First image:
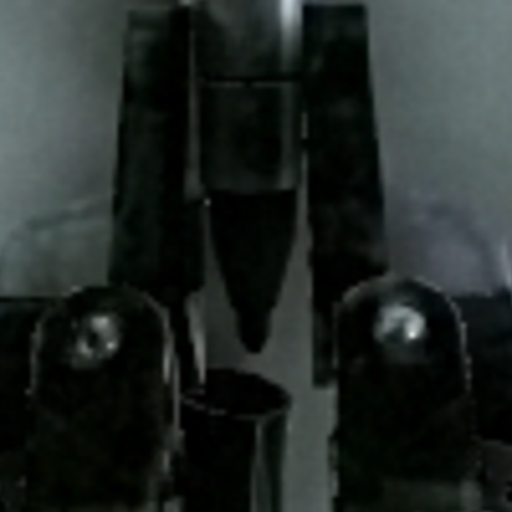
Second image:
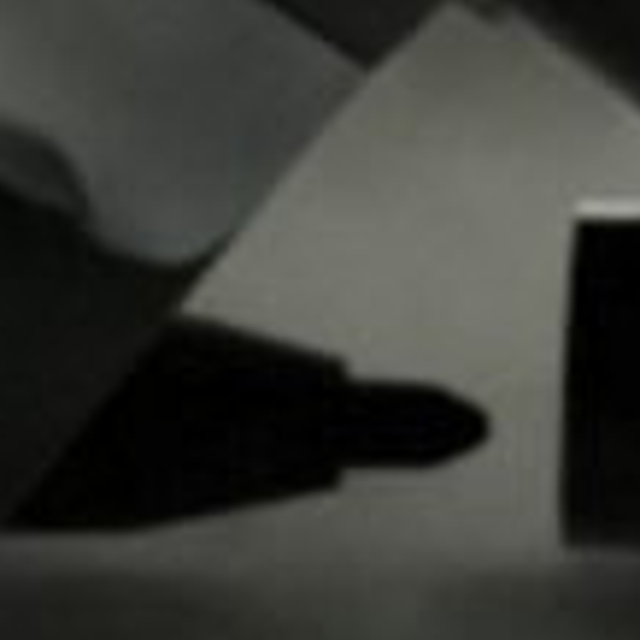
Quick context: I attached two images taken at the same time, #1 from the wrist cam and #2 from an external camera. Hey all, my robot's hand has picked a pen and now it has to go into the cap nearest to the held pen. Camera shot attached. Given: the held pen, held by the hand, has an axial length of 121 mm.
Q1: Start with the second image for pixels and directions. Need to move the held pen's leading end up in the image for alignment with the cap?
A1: Yes
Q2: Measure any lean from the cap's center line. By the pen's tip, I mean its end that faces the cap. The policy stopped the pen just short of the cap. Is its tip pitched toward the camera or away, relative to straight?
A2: Its tip is pitched away from the camera.
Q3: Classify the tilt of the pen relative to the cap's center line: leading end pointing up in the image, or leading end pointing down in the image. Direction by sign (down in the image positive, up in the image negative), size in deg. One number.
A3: 1
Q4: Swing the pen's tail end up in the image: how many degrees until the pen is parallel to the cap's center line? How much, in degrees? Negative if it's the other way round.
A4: -1
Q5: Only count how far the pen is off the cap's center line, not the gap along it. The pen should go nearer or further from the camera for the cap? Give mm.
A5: Nearer, 3.8 mm.
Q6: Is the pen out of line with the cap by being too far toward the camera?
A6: No
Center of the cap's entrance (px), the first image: (229, 390)
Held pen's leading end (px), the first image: (254, 354)
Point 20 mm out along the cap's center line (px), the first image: (260, 233)
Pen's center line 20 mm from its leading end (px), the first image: (252, 200)
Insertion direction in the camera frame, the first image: [-0.19, 0.96, 0.21]
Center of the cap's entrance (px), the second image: (572, 377)
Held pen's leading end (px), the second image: (491, 428)
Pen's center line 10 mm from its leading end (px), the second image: (269, 420)
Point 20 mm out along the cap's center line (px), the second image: (118, 362)
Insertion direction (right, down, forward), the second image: [1.00, 0.04, 0.09]
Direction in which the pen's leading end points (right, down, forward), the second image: [0.95, 0.07, 0.31]
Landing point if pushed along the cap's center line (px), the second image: (574, 430)
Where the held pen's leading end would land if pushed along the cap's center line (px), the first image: (248, 382)
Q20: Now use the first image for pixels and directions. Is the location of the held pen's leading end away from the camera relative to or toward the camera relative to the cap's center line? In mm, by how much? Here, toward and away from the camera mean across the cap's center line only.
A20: 4.0 mm away
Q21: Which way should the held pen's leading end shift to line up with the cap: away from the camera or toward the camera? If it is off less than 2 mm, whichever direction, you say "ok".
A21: Toward
